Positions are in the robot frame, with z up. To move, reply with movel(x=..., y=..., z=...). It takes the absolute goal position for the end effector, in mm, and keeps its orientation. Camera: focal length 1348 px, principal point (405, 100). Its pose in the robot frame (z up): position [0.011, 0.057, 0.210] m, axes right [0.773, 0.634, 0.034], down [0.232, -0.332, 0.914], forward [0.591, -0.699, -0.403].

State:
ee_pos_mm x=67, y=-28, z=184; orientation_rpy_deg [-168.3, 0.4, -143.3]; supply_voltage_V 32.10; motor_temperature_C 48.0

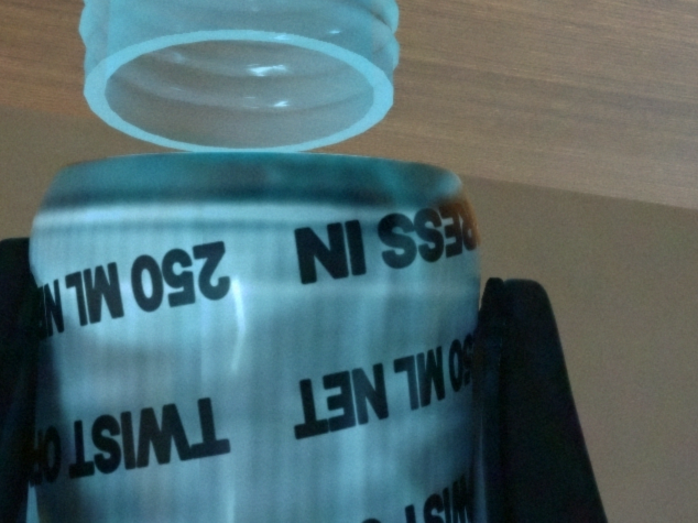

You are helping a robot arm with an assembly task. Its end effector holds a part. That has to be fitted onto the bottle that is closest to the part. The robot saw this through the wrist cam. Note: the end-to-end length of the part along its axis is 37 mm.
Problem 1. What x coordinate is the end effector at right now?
67 mm
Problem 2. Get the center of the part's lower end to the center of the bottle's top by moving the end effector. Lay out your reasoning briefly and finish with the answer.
Now at x=67, y=-28, z=184
Move by x=-1, y=-1, z=-6
x: 67 - 1 = 66
y: -28 - 1 = -29
z: 184 - 6 = 178
Answer: movel(x=66, y=-29, z=178)
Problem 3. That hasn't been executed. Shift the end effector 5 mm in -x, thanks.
movel(x=62, y=-28, z=184)
